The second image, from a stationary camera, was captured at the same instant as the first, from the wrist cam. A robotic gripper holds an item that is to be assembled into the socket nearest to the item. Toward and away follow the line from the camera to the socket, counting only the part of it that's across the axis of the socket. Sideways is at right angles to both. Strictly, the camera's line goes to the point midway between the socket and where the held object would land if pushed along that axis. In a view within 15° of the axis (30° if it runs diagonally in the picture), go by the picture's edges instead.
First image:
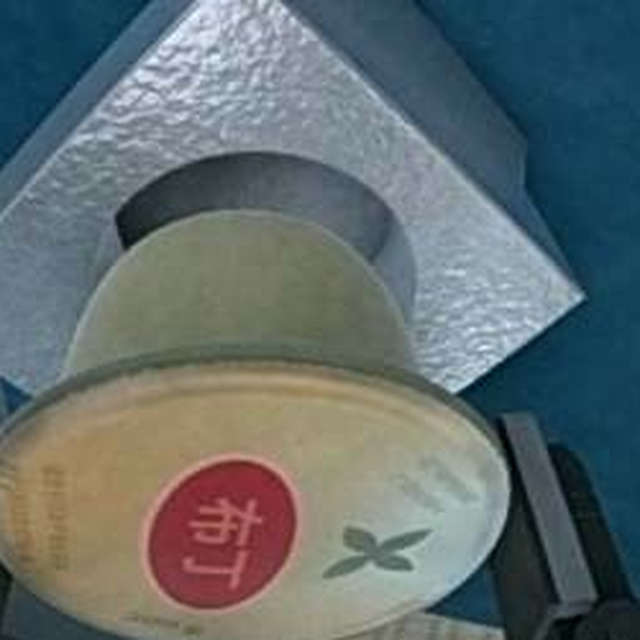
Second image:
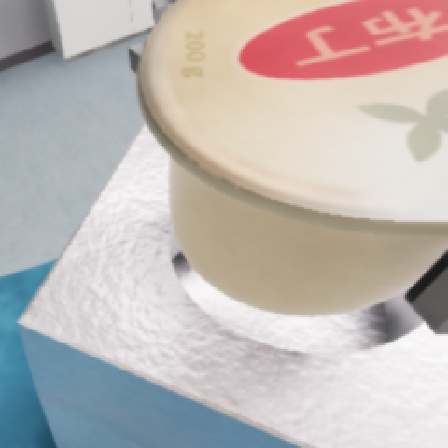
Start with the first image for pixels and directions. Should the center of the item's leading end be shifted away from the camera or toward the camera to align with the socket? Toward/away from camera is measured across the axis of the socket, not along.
toward
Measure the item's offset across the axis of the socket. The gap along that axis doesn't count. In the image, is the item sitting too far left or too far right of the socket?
Left
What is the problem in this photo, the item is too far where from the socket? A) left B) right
A
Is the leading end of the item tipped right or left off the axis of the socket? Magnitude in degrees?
left, 1 degree
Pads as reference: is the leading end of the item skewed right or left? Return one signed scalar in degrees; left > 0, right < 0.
1
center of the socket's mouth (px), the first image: (255,296)
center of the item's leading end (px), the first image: (241,323)
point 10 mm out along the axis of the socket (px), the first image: (255,330)
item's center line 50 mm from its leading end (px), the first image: (244,548)
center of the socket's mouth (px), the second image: (297,244)
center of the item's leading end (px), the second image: (287,228)
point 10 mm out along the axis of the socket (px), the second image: (311,219)
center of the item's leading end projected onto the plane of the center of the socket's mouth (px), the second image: (282,240)
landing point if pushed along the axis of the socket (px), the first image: (241,307)
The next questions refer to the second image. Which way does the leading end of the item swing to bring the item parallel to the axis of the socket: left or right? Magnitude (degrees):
left, 1 degree
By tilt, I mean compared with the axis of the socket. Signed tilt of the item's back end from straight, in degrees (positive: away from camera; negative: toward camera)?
-2°
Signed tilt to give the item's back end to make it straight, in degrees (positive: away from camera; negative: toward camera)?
+2°
